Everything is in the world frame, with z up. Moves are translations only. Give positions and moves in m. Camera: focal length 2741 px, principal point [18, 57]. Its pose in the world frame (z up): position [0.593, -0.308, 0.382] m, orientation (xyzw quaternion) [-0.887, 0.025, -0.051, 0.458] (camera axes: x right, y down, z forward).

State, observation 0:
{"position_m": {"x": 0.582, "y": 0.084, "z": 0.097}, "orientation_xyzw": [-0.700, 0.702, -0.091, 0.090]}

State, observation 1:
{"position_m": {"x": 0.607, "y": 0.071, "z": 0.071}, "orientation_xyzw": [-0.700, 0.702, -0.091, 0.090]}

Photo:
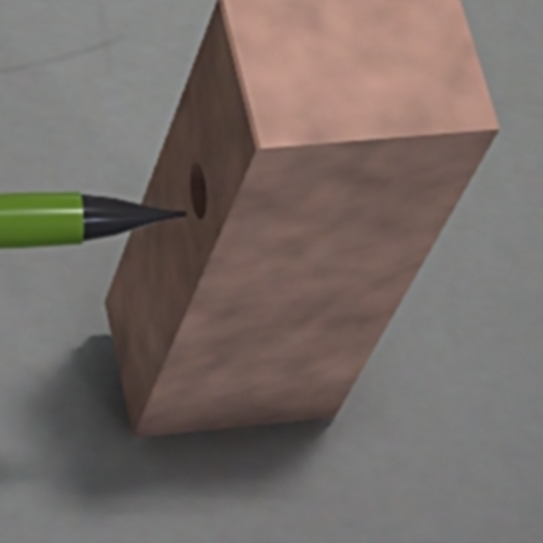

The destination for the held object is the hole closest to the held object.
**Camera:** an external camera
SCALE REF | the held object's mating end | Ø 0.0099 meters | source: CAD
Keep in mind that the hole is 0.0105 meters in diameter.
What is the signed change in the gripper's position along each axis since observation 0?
{"x": 0.025, "y": -0.013, "z": -0.026}
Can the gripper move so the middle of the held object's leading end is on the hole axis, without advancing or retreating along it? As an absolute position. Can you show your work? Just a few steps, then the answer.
Now at {"x": 0.607, "y": 0.071, "z": 0.071}
Move by {"x": -0.001, "y": 0.007, "z": -0.001}
x: 0.607 - 0.001 = 0.606
y: 0.071 + 0.007 = 0.078
z: 0.071 - 0.001 = 0.070
So: {"x": 0.606, "y": 0.078, "z": 0.070}
